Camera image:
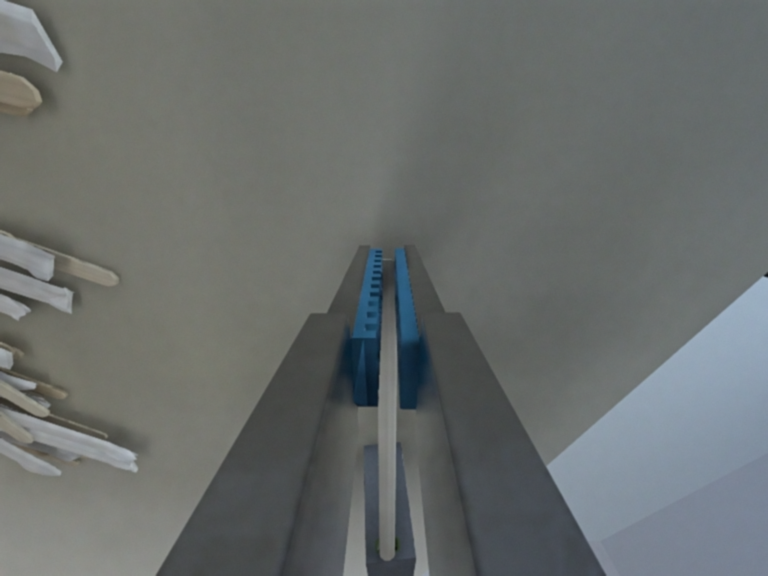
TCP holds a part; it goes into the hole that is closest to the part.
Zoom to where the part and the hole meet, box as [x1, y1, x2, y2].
[330, 476, 430, 576]
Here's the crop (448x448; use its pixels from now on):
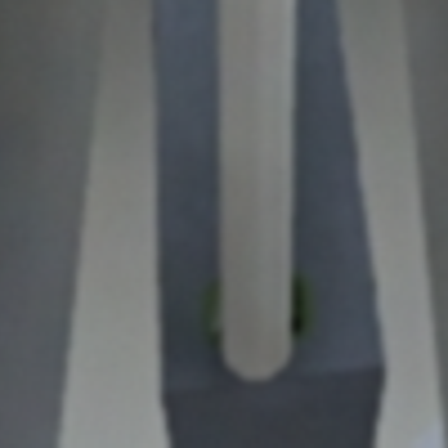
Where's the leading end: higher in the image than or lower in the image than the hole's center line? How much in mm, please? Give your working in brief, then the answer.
Leading end at (256, 370), hole at (258, 309)
Gap along the axis ≈ 4.3 mm
Pushed straight in, it lands at (256, 383)
Its miss has a component of 74.0 px toward the bottom of the picture
Scale that way ≈ 12.87 px/mm
Offset = 74.0 / 12.87 = 5.7 mm
=> lower, 5.7 mm
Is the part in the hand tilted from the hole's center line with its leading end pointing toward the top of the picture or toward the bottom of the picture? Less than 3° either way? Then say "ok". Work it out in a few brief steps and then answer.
Leading end at (256, 370)
30 mm back along its center line: (256, 154)
If it were straight, that would be at (252, 271)
The difference has a component of 122.0 px toward the top of the picture
At about 13.78 px/mm, that's 122.0 / 13.78 = 8.9 mm
Its back end leans asin(8.9 / 30) = 17° that way, so its leading end points toward the bottom of the picture
=> down
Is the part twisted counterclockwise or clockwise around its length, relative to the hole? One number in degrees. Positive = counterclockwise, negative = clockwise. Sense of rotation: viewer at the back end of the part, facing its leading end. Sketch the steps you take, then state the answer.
Across its leading end, its midline runs from (228, 370) to (283, 371)
Matched to the hole, that would run from (229, 373) to (283, 368)
So it's rolled about 5° clockwise
=> -5
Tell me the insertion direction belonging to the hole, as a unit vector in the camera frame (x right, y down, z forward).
[0.02, 0.85, 0.53]
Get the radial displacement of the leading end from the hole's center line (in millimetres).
5.8 mm
